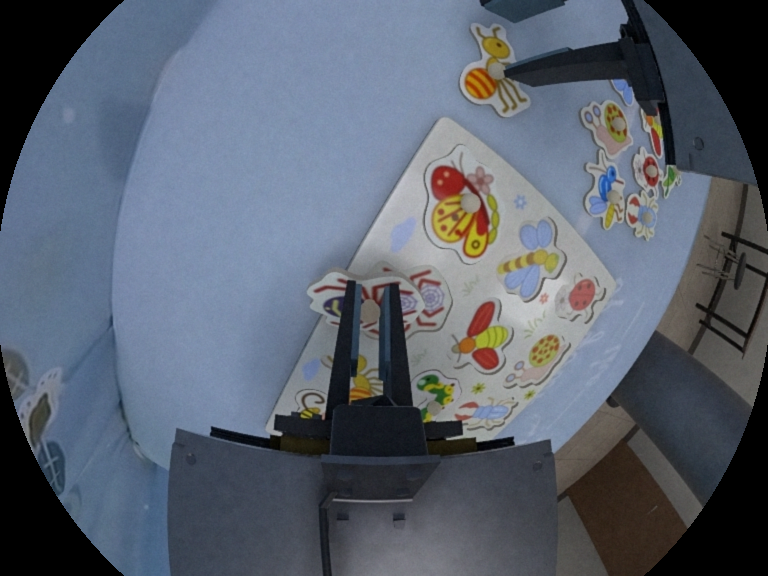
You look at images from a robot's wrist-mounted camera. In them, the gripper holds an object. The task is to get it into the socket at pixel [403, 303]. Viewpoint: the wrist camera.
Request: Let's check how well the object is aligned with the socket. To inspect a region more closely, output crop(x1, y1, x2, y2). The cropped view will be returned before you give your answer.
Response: crop(250, 180, 530, 460)
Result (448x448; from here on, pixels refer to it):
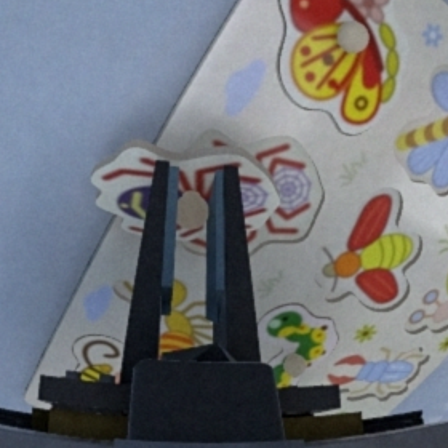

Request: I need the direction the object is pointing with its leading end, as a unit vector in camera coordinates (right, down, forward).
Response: [0.00, -0.80, 0.60]

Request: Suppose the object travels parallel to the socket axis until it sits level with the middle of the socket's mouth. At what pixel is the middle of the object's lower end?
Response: [184, 175]

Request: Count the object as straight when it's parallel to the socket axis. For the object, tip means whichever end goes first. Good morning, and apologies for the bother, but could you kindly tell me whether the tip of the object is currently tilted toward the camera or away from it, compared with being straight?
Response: Toward

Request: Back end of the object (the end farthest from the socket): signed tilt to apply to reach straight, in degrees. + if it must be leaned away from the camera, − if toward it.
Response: -31°

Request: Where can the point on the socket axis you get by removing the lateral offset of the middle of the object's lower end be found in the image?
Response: [251, 218]

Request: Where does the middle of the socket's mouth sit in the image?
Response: [245, 198]

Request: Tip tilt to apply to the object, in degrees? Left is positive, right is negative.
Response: +9°

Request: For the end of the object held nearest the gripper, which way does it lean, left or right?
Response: left

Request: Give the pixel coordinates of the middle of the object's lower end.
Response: [185, 193]

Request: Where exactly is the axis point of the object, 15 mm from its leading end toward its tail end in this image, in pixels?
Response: [183, 229]

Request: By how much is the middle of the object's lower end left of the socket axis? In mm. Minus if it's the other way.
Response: 22.4

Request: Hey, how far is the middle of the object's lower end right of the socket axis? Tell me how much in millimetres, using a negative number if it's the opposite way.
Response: -22.4

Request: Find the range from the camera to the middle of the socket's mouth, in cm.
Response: 17.8 cm

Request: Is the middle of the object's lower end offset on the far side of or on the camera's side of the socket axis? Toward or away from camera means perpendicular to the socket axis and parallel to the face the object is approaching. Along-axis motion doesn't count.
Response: Camera's side

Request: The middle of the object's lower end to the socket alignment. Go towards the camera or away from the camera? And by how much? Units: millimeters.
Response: Away, 15.2 mm

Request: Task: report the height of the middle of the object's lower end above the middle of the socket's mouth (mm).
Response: 18.0 mm
